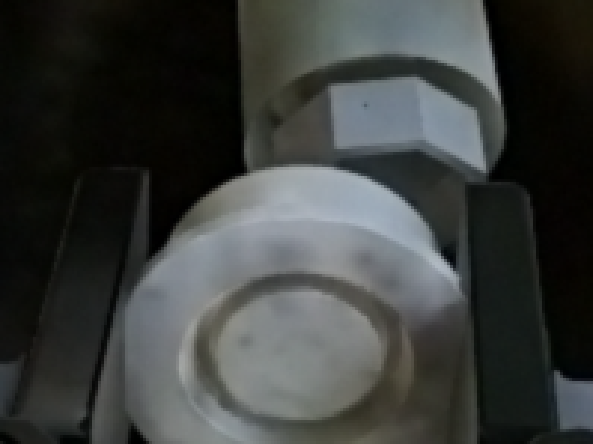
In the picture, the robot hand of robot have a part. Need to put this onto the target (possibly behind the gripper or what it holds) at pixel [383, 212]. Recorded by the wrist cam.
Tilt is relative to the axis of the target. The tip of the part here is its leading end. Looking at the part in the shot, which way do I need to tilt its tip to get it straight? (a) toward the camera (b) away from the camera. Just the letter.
a
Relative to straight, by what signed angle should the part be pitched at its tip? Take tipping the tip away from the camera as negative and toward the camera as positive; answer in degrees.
+14°
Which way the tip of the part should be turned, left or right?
It should be turned to the left.
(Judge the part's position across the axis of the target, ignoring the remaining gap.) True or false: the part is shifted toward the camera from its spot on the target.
False
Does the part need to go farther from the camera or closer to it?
Closer to the camera, by 1.2 mm.
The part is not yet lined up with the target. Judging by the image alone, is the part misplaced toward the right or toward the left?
Toward the left
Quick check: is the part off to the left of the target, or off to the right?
It's off to the left.
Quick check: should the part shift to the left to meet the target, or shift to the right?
It should shift to the right.
